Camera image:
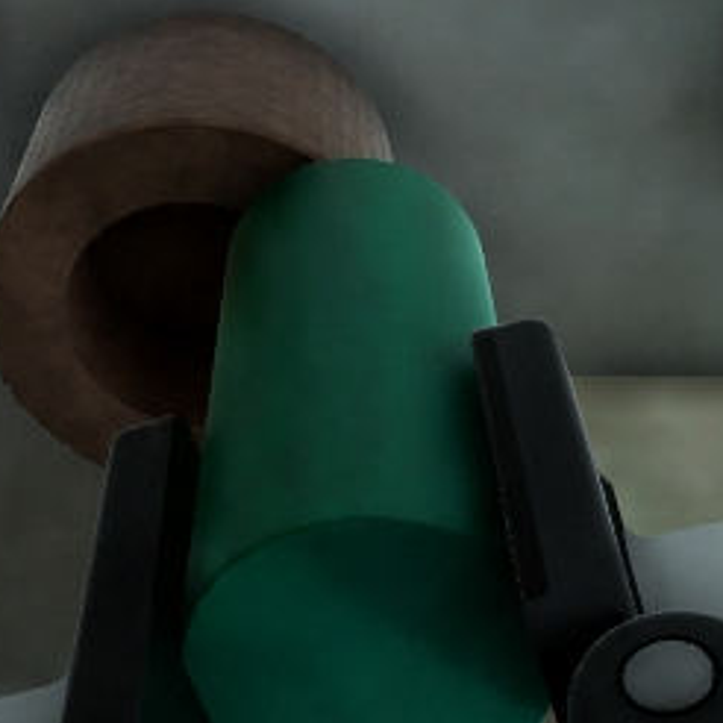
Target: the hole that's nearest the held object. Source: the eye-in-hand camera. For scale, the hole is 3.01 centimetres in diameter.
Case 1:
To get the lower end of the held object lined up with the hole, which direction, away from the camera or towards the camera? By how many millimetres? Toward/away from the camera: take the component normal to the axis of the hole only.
away, 7.0 mm

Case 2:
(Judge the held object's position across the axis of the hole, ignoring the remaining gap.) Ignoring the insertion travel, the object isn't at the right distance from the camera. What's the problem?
It's too close to the camera.
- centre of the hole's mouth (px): (194,318)
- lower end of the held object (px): (355,271)
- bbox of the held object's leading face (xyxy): [227, 155, 483, 377]
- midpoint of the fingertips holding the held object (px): (356,454)
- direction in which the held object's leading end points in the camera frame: [0.03, -0.46, 0.89]
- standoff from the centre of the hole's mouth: 0.4 mm
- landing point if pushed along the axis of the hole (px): (354,269)
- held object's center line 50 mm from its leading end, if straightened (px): (376,581)
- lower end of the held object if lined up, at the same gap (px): (194,319)
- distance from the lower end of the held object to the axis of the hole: 19.2 mm
